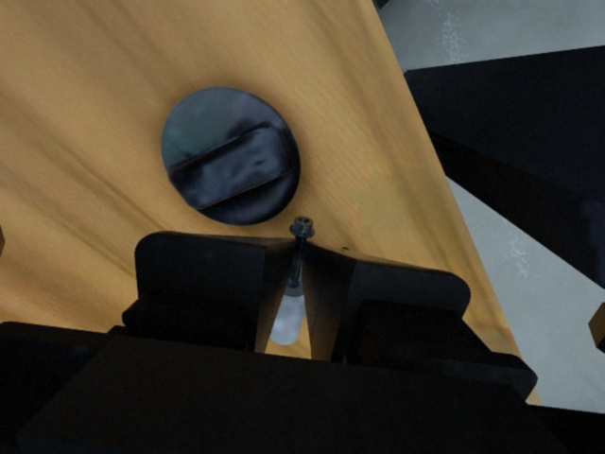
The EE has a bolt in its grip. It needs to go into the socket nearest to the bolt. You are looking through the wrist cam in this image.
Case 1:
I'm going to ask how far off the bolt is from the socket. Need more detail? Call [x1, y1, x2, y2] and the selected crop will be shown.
[250, 220, 350, 320]
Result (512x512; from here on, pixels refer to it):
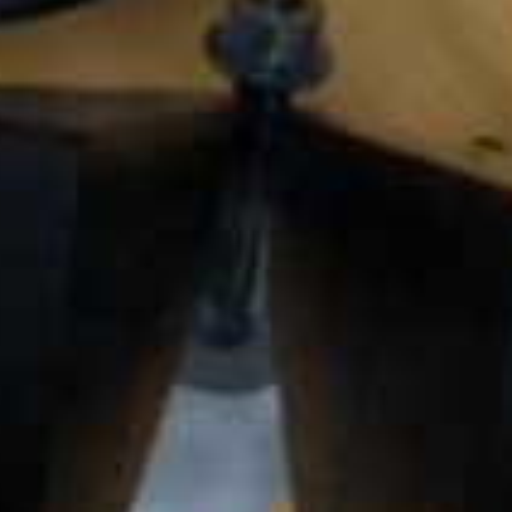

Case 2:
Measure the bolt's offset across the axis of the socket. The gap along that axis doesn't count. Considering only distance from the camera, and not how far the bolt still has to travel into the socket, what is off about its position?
It is too far from the camera

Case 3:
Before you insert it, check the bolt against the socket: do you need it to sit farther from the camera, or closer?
Closer

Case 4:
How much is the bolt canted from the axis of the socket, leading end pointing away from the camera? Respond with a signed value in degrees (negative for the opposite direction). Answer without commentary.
-3.6

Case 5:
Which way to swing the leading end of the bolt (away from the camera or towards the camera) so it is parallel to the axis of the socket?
Away

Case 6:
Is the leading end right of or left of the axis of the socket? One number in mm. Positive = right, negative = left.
+0.3
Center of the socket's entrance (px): (220, 322)
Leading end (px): (228, 293)
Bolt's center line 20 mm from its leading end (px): (254, 142)
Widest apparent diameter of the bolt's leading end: 52 px
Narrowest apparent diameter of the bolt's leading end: 34 px
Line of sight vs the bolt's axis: 49.6°
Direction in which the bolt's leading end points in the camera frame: [-0.15, 0.87, 0.47]
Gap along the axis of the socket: 2.7 mm
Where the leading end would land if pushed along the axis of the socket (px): (225, 311)
